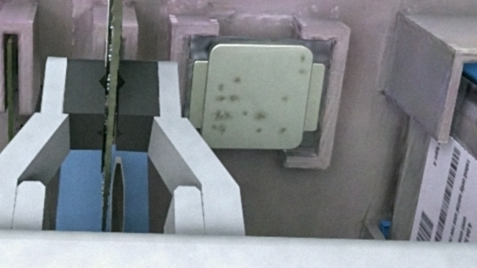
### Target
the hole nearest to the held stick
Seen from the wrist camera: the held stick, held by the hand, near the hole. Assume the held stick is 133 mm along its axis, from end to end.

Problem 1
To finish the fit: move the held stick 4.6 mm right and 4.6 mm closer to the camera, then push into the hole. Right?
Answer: Yes. It's already straight, so go ahead.
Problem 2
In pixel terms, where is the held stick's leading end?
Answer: (104, 185)
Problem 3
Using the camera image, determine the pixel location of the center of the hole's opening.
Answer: (117, 205)
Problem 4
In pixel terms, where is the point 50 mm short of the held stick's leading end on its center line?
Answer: (109, 110)
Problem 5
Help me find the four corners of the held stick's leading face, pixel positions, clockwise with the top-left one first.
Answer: (104, 144), (107, 144), (105, 231), (101, 231)
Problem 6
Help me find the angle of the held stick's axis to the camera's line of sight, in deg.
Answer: 23 deg
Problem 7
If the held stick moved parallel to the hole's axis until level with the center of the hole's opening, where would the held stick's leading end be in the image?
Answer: (104, 192)
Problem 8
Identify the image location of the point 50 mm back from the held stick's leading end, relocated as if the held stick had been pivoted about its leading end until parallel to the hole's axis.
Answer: (107, 107)
